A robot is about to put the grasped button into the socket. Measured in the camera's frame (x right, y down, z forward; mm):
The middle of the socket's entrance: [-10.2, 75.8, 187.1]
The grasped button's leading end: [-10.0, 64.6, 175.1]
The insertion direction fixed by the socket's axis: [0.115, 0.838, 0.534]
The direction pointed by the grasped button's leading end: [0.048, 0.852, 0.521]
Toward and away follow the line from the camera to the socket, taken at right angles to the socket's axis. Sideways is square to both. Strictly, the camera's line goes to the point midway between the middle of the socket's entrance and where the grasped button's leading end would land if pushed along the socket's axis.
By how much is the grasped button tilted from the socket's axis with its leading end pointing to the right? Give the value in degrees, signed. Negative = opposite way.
-4
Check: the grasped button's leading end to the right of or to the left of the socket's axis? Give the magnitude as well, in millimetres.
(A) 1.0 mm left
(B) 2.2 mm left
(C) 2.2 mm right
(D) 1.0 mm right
D
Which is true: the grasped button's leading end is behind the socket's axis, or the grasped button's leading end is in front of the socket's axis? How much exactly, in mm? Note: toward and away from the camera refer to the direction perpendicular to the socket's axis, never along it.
4.5 mm in front
